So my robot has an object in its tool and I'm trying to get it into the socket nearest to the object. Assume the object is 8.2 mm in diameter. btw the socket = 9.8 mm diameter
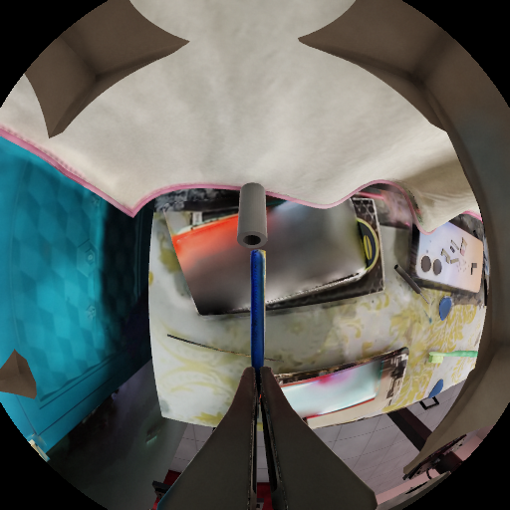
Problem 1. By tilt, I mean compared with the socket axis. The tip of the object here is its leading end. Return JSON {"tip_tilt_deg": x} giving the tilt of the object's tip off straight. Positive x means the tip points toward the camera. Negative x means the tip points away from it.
{"tip_tilt_deg": 11}
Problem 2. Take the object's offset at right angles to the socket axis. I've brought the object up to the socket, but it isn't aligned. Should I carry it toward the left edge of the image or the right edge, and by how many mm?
The left edge, 3.3 mm
